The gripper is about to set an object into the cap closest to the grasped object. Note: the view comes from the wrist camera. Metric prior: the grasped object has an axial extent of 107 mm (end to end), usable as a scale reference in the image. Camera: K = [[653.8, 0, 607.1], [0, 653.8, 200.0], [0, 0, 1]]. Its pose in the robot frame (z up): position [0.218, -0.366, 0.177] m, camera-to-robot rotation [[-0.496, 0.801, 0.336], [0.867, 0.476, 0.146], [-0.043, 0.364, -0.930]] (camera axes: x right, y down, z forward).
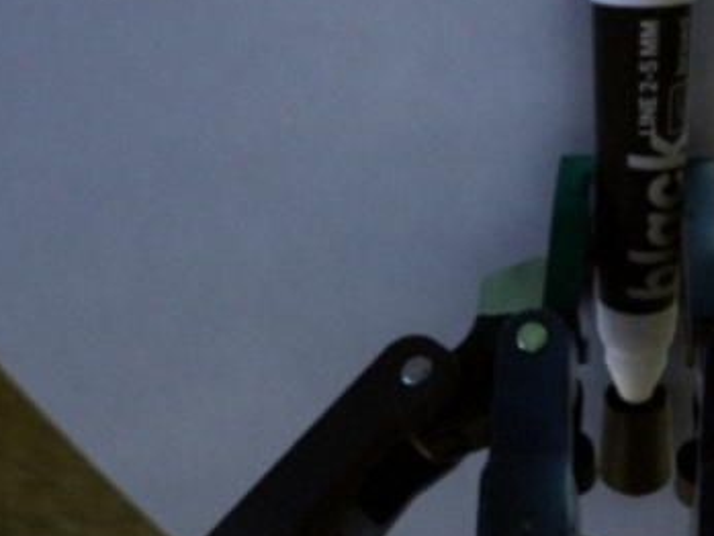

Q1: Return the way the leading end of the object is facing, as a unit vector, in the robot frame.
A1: [0.86, 0.50, -0.07]
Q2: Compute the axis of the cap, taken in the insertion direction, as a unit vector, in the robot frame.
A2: [0.87, 0.50, 0.01]
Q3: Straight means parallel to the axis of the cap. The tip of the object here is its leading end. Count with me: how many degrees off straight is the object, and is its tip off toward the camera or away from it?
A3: 4.5 degrees, away from the camera.
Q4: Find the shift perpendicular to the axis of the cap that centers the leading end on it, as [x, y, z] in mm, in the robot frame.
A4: [0.0, 0.1, -1.6]
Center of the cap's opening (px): (635, 395)
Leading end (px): (635, 390)
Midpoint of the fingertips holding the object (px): (639, 191)
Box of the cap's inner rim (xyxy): [606, 377, 665, 415]
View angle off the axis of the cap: 52.5°
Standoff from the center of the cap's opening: 2.7 mm
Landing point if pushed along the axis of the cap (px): (635, 400)
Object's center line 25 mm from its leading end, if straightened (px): (636, 300)
